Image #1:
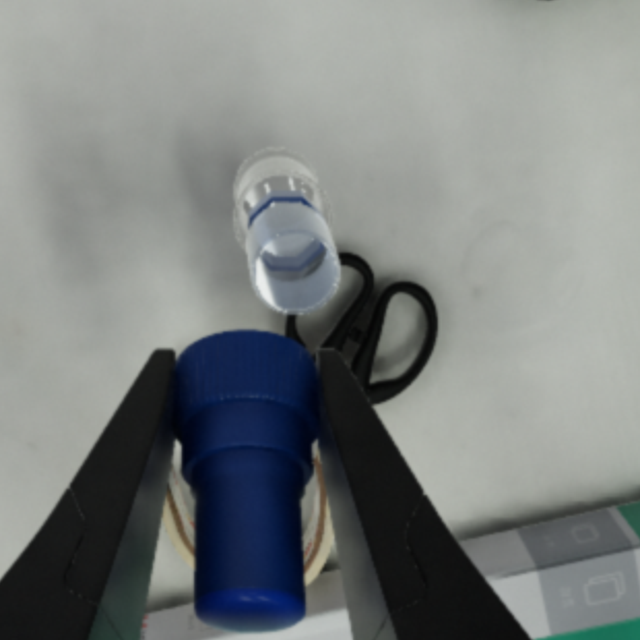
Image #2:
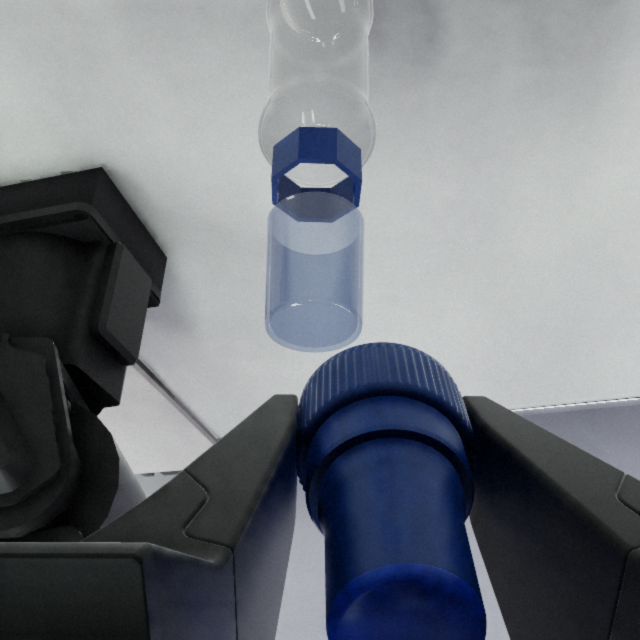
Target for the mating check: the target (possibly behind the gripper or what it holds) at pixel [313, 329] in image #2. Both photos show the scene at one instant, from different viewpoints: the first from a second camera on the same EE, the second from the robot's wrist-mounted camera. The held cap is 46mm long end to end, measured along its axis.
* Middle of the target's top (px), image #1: (295, 273)
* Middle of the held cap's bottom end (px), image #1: (244, 369)
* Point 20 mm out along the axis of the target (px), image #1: (302, 302)
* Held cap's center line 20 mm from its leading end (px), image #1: (246, 465)
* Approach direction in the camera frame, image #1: [0.06, -0.22, 0.97]
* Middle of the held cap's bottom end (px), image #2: (379, 415)
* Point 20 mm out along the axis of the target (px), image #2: (311, 418)
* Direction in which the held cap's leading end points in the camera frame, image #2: [0.02, -0.40, 0.92]
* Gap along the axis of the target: 2.49 cm
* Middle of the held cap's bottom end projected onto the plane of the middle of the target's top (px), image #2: (374, 295)
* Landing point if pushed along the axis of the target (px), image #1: (245, 325)
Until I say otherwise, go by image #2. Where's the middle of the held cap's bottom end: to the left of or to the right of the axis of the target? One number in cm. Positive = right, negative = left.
1.22
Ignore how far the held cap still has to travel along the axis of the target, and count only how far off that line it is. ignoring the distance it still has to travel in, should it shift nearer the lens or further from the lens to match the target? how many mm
further from the lens, 11.8 mm
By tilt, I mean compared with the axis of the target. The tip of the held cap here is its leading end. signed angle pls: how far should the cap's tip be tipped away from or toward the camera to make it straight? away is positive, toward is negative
-33.3°
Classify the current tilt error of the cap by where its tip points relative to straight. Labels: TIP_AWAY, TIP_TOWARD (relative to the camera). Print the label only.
TIP_AWAY
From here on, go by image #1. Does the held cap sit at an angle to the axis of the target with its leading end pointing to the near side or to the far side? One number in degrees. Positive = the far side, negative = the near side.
-33.2
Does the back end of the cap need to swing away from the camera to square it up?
No
